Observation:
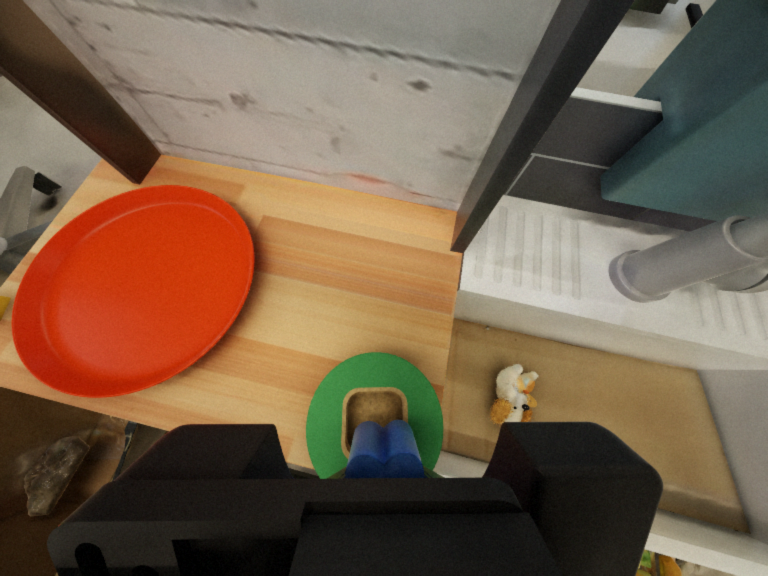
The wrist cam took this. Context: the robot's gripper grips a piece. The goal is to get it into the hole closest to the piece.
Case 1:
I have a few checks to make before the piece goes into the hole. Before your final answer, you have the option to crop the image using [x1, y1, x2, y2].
[260, 356, 480, 576]
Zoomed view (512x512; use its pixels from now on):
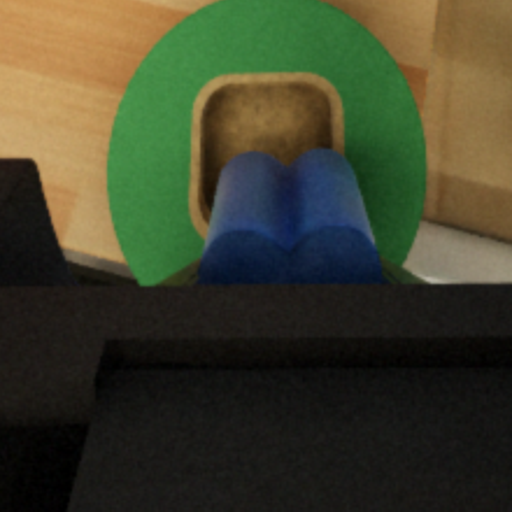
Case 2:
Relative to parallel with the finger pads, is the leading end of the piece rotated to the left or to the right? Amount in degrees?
0°
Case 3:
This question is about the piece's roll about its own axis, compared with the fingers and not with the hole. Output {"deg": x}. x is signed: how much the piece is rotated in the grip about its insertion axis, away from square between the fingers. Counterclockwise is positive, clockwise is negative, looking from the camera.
{"deg": 2}
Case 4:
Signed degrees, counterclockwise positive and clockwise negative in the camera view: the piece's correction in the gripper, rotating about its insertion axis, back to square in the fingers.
-2°
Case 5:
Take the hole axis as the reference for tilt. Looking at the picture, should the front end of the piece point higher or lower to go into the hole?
lower
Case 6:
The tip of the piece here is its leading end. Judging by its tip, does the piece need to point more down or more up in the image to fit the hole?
down
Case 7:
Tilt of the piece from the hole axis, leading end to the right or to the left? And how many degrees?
0°
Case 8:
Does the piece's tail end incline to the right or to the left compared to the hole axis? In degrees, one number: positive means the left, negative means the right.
0
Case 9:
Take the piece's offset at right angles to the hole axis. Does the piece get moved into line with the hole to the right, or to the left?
left
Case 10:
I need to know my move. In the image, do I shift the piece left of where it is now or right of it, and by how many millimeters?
Left of it, 5 mm
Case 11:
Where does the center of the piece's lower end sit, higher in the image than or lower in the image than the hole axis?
Lower
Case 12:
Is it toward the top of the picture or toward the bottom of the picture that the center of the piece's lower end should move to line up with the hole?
Up
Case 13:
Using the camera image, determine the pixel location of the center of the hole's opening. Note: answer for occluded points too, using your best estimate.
(267, 156)
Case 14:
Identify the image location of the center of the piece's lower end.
(288, 223)
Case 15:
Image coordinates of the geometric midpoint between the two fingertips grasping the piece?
(285, 271)
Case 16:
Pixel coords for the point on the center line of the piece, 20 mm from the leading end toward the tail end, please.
(289, 269)
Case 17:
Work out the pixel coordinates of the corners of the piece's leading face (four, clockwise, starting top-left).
(217, 151), (354, 146), (361, 297), (219, 303)
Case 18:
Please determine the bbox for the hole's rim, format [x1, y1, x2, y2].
[196, 81, 338, 237]
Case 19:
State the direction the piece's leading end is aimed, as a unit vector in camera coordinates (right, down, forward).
[-0.01, 0.16, 0.99]
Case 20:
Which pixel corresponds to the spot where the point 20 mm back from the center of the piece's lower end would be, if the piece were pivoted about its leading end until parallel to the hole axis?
(290, 252)
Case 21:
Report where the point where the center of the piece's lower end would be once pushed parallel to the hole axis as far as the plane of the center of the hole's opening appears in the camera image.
(287, 218)
